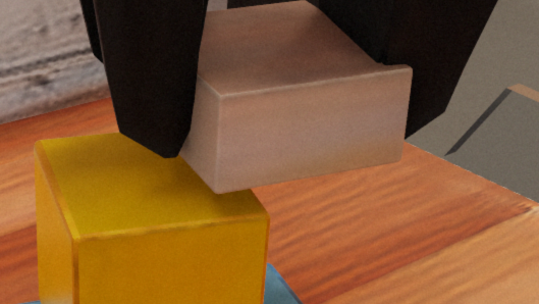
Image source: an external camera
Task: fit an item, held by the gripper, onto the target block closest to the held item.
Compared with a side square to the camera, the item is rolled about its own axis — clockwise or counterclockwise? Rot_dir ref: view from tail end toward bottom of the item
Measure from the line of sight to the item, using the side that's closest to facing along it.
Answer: counterclockwise
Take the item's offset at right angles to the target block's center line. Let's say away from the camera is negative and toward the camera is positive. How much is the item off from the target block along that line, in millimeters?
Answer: -6.2 mm
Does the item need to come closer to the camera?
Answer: Yes.
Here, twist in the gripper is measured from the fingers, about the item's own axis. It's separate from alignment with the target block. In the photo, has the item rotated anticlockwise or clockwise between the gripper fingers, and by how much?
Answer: It has rotated 9° anticlockwise between the fingers.
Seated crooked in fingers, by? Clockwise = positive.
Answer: -9°
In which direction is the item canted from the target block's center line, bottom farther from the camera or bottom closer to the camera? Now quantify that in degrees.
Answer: 1° closer
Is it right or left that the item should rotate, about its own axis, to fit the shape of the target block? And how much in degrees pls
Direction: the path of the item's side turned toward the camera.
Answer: 7° left
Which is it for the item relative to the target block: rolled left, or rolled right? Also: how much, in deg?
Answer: 7° right
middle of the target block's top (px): [145, 174]
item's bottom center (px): [261, 134]
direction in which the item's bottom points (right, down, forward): [-0.01, 0.93, 0.38]
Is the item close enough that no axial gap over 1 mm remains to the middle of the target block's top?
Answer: no
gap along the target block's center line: 4.5 mm
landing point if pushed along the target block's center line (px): [259, 161]
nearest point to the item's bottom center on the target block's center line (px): [146, 146]
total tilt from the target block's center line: 1°
